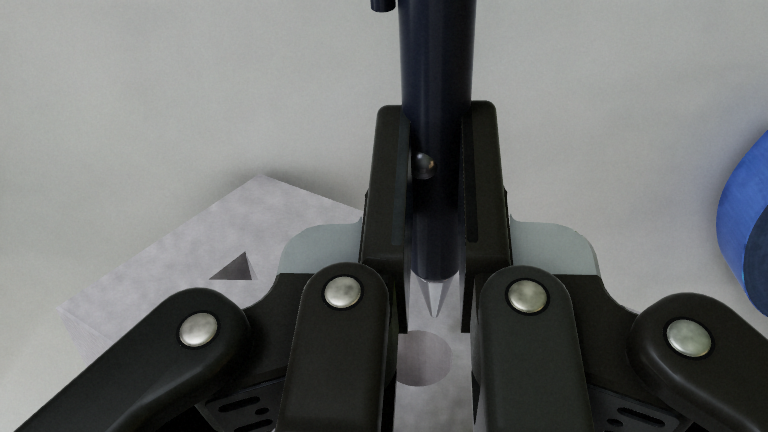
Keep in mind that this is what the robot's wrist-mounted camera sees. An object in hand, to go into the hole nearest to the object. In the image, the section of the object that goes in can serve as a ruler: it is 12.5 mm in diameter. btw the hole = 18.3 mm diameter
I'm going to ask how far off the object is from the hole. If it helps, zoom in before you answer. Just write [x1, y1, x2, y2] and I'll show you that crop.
[310, 130, 580, 400]
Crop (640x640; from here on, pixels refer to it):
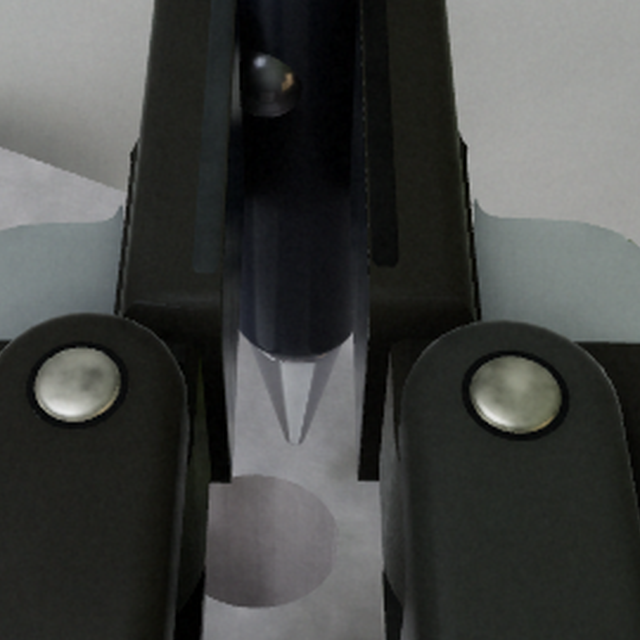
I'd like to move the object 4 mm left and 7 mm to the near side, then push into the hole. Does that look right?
No. Swing the object's back end 7.4° to the far side, pivoting on its leading end. Then make that move, and guide it straight in.
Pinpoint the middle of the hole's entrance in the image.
[254, 538]
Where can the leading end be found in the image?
[295, 439]
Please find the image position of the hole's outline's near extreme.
[253, 608]
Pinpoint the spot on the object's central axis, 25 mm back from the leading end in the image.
[296, 279]
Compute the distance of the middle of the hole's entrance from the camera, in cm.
15.2 cm
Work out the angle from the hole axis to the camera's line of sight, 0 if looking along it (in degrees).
40.2
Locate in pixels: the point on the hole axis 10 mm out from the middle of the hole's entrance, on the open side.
[253, 473]
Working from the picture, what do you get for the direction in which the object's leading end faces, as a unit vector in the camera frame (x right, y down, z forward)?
[0.06, 0.73, 0.69]
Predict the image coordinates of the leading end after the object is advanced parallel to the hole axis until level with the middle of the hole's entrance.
[294, 491]
